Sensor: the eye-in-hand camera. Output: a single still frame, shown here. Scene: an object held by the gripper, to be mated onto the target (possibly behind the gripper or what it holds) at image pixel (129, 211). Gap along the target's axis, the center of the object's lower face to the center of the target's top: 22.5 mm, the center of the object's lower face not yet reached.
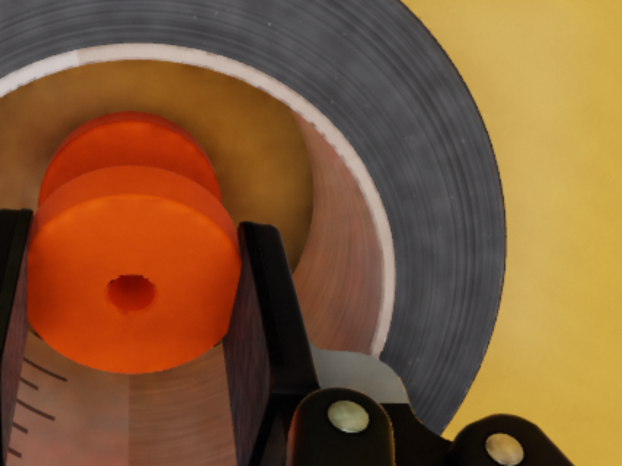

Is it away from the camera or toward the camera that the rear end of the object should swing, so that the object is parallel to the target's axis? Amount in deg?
14° toward
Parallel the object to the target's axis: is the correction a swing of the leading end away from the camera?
yes
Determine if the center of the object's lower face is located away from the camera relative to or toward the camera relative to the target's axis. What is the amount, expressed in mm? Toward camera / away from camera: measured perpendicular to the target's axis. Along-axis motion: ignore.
0.1 mm away
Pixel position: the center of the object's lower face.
(131, 257)
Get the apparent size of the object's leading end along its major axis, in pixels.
215
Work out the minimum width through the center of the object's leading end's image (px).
173
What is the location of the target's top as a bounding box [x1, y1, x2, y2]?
[38, 120, 221, 294]
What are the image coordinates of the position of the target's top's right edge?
(222, 211)
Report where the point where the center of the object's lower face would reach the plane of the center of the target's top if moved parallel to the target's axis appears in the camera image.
(131, 212)
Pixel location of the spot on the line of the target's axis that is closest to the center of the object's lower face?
(129, 256)
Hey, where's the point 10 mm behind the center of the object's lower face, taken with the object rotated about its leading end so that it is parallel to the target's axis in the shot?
(131, 282)
